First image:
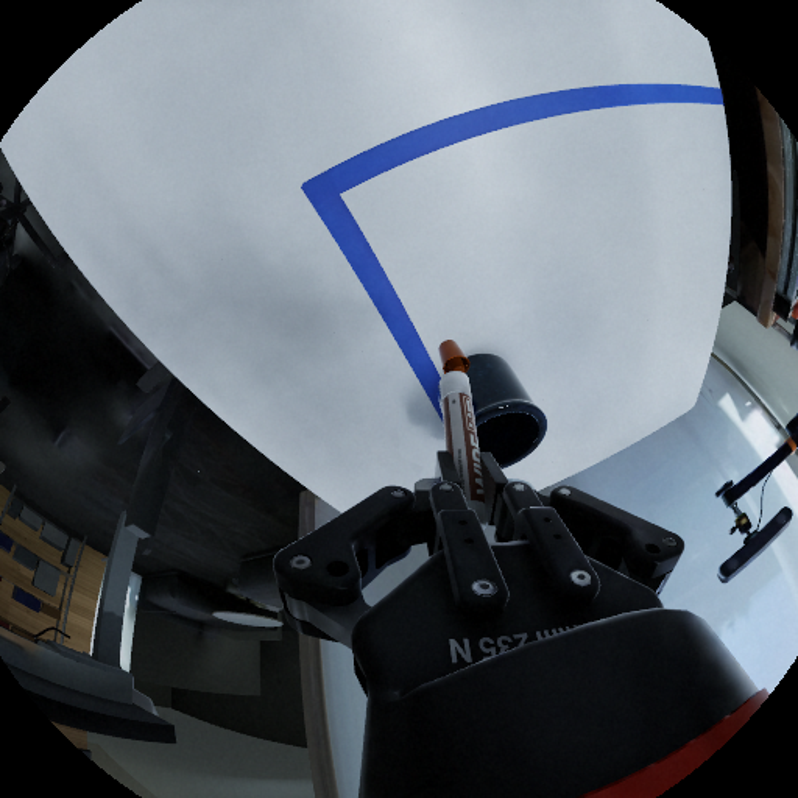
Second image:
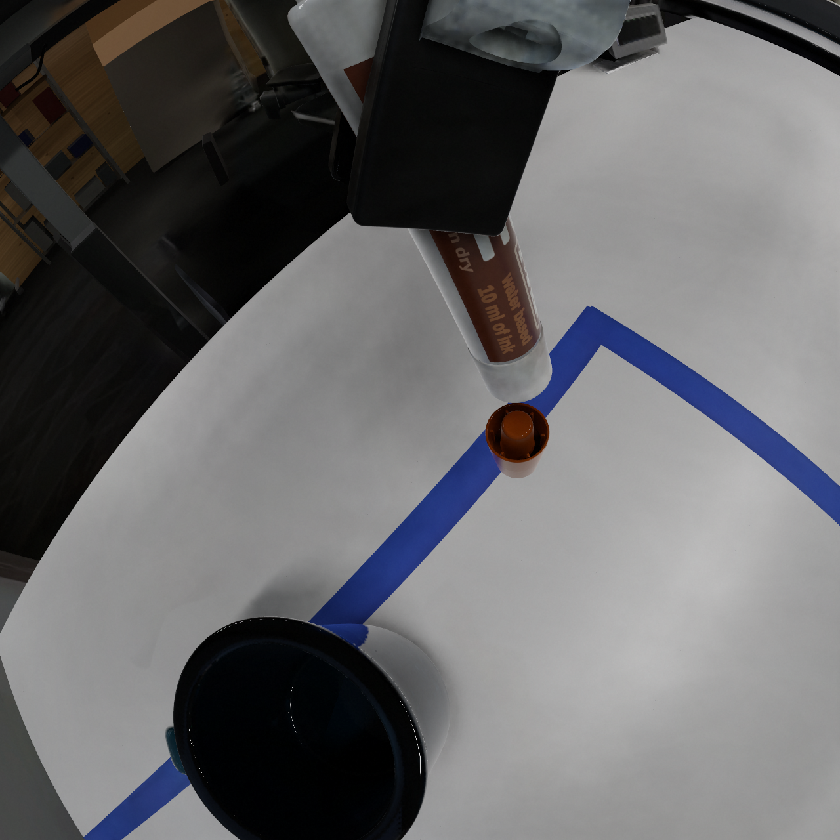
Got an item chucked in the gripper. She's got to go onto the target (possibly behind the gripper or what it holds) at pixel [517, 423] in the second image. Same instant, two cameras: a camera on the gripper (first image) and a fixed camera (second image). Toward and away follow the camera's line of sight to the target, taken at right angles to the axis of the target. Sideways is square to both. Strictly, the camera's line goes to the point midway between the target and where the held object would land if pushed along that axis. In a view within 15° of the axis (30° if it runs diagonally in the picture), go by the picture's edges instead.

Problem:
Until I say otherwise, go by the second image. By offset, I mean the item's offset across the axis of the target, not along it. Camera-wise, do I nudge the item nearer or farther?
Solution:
nearer
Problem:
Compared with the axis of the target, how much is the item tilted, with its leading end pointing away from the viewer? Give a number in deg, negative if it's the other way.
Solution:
-4
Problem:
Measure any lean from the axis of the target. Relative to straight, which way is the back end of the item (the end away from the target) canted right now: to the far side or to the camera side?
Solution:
Far side
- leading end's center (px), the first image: (454, 380)
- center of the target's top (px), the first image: (458, 372)
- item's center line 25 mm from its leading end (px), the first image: (458, 413)
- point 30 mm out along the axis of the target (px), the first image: (472, 403)
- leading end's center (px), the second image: (517, 373)
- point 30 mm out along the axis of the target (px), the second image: (516, 366)
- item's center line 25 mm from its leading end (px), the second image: (494, 307)
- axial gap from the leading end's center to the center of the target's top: 13.2 mm
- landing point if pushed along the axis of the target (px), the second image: (518, 397)
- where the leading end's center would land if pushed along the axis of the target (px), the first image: (449, 368)
